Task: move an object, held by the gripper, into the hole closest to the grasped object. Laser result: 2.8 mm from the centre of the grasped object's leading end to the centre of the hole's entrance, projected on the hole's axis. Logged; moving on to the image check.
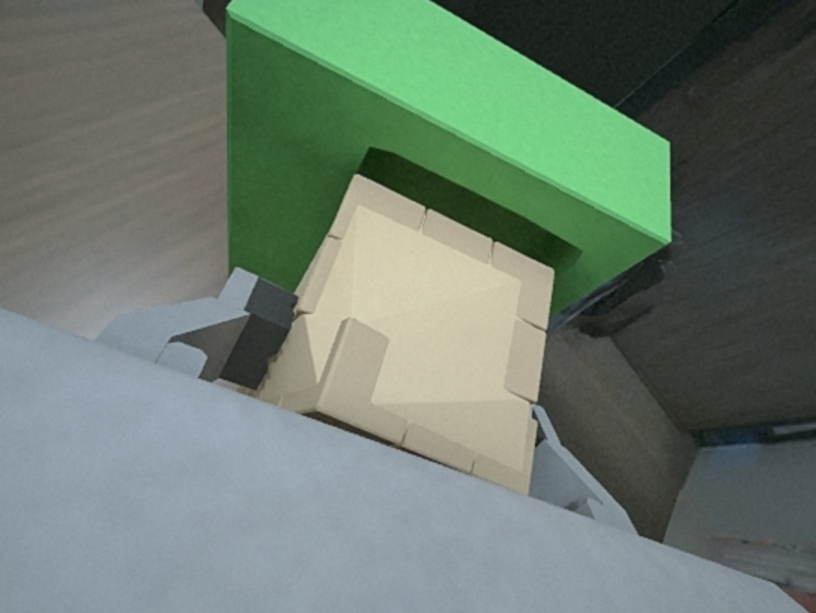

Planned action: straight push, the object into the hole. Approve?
Not yet. Move the object 3.6 mm to the right and 4.4 mm nearer to the camera. Then slide it straight in.
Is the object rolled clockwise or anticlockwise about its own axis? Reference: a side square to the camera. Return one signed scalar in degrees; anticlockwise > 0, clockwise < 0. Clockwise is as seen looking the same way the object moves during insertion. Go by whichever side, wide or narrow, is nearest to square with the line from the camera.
-13
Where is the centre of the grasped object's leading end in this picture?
(420, 273)
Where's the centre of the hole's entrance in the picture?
(436, 260)
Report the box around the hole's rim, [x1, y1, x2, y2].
[318, 138, 593, 334]
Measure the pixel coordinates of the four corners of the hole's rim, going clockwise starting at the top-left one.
(364, 138), (593, 250), (479, 334), (318, 267)
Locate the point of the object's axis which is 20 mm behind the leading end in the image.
(402, 333)
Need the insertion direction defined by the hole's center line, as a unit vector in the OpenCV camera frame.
[0.23, -0.86, 0.46]
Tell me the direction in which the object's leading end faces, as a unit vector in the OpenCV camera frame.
[0.23, -0.86, 0.45]
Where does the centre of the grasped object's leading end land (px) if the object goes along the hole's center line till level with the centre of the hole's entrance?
(422, 265)
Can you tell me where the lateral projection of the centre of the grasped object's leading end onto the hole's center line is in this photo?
(434, 268)
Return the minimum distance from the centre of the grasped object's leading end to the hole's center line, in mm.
5.7
